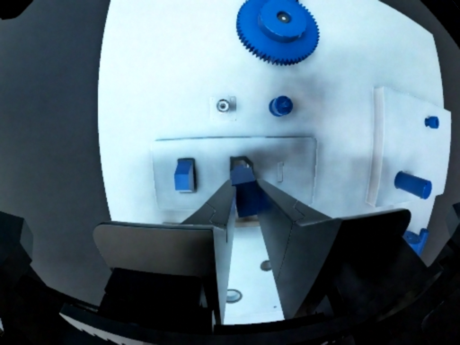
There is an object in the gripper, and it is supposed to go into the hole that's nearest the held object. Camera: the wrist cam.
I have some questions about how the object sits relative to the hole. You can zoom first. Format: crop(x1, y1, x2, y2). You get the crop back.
crop(180, 130, 280, 230)
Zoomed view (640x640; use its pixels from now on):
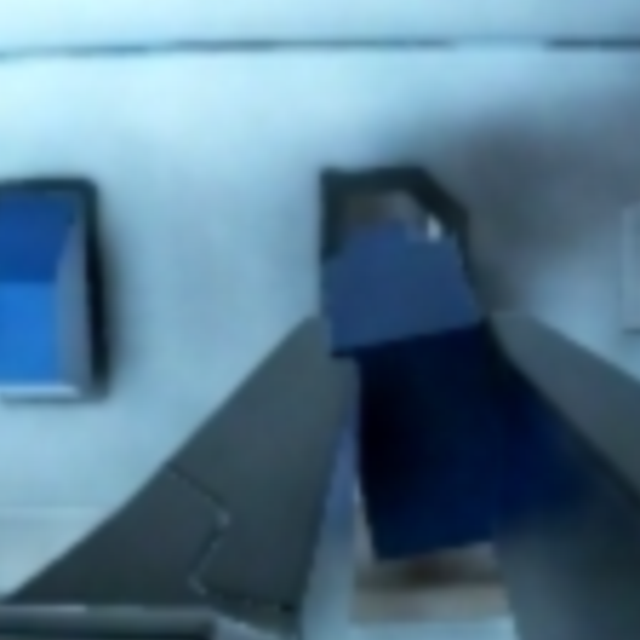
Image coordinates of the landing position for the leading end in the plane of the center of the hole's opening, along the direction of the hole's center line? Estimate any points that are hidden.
(390, 277)
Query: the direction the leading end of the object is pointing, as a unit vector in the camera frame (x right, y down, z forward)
[-0.03, -0.44, 0.90]
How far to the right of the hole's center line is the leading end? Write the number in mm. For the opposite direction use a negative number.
-0.4
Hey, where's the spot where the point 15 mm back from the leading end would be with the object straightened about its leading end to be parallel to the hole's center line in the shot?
(414, 338)
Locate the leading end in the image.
(398, 297)
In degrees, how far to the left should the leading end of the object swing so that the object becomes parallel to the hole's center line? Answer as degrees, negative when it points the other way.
+0.3
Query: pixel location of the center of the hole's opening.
(394, 280)
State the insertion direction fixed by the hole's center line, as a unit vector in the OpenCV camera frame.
[-0.03, -0.22, 0.98]
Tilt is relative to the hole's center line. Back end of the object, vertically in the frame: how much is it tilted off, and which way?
13.4°, down
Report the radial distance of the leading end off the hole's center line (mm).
0.5
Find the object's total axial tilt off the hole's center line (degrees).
13.4
